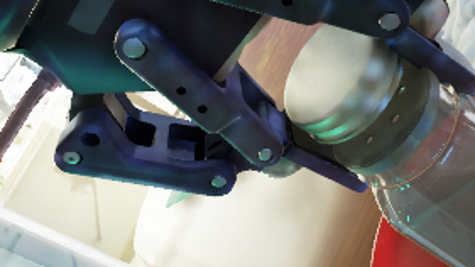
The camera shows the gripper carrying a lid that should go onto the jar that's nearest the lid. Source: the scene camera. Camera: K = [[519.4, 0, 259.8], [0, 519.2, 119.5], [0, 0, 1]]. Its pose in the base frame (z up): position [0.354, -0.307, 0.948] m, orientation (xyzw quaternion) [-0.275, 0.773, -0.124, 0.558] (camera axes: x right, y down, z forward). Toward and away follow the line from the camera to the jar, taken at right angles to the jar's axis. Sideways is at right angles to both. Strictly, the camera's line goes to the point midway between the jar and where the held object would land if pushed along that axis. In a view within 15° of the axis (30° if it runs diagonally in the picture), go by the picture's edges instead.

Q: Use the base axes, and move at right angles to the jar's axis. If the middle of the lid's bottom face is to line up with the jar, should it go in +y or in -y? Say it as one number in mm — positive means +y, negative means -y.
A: 3
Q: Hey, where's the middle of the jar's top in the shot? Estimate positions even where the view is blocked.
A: (375, 110)
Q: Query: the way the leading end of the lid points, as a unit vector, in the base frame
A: [0.09, -0.06, -0.99]
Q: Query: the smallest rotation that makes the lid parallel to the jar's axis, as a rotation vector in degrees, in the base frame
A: [3, 5, 0]
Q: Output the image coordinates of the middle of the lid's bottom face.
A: (350, 84)
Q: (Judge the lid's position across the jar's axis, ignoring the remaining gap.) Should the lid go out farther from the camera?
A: No
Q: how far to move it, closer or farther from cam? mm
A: closer, 15 mm
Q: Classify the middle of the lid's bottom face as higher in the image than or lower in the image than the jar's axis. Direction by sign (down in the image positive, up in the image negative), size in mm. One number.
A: -2
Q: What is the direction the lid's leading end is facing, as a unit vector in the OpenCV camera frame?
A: [0.80, 0.43, 0.42]
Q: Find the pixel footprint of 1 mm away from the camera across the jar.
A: 1.6
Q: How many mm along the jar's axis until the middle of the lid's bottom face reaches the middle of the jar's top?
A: 5 mm
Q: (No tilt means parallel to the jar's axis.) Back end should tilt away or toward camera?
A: away
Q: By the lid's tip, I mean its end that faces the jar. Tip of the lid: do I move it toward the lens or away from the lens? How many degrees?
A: Toward the lens, 5°
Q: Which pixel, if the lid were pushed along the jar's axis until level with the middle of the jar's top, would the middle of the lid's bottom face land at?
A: (361, 92)
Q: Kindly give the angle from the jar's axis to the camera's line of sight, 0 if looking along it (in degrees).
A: 60 degrees
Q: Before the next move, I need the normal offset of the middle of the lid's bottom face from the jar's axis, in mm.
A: 15 mm
